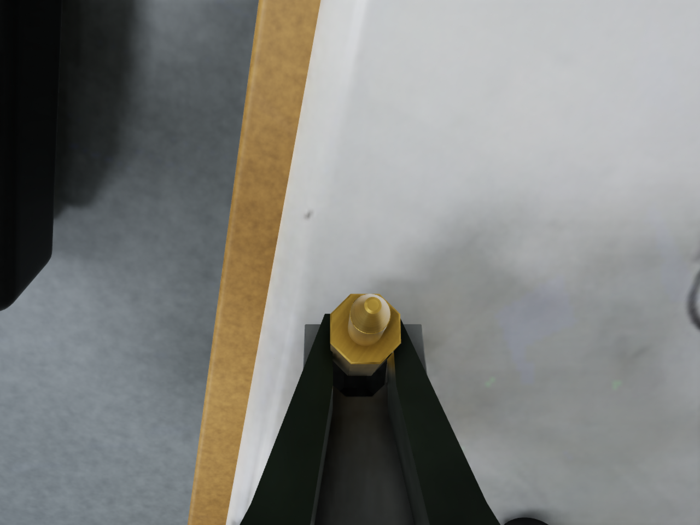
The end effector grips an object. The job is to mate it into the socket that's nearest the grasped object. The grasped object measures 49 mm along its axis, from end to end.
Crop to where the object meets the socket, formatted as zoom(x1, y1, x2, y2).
zoom(200, 120, 530, 450)
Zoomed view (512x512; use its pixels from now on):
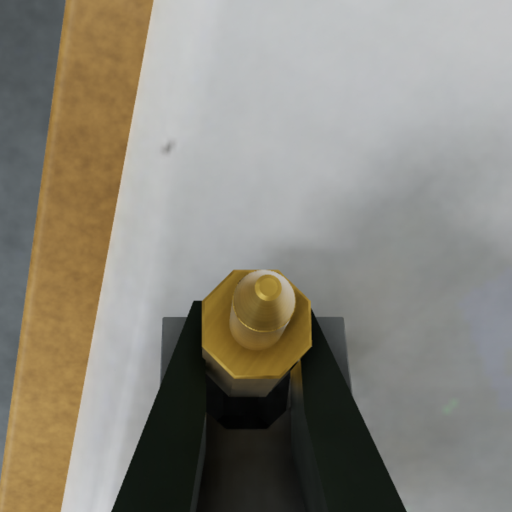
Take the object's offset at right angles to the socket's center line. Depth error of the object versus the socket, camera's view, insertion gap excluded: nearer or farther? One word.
farther
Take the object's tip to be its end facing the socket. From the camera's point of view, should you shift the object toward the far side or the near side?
The near side
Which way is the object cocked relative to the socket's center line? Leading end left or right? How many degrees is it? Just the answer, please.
Left, 1.8°
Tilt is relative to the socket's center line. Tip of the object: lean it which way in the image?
Right
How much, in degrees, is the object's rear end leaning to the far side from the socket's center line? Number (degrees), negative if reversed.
-26.5
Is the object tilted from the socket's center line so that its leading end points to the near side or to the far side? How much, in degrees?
Far side, 26.5°
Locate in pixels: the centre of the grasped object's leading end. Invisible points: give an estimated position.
(246, 353)
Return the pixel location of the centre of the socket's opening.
(245, 386)
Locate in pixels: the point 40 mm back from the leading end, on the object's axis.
(262, 304)
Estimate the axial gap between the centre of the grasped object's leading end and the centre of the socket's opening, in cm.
0.40 cm
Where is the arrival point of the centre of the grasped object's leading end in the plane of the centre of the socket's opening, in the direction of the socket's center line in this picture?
(245, 368)
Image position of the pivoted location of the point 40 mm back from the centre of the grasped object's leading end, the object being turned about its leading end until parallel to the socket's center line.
(260, 144)
